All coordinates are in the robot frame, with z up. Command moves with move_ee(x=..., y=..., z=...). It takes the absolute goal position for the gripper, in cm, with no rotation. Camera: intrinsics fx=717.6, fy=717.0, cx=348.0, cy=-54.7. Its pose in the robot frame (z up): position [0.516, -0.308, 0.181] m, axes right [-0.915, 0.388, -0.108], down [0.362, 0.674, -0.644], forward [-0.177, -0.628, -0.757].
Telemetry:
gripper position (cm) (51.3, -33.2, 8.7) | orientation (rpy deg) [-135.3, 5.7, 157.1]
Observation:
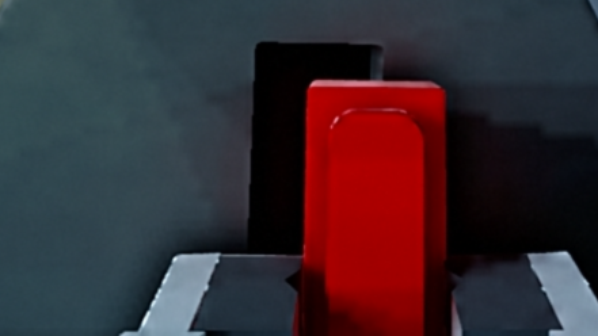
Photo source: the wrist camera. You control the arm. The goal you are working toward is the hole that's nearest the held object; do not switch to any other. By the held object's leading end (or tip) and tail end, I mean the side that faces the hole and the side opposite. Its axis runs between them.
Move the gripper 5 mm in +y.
move_ee(x=51.3, y=-32.7, z=8.7)

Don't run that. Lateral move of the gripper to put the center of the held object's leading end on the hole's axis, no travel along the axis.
move_ee(x=51.8, y=-33.7, z=9.1)
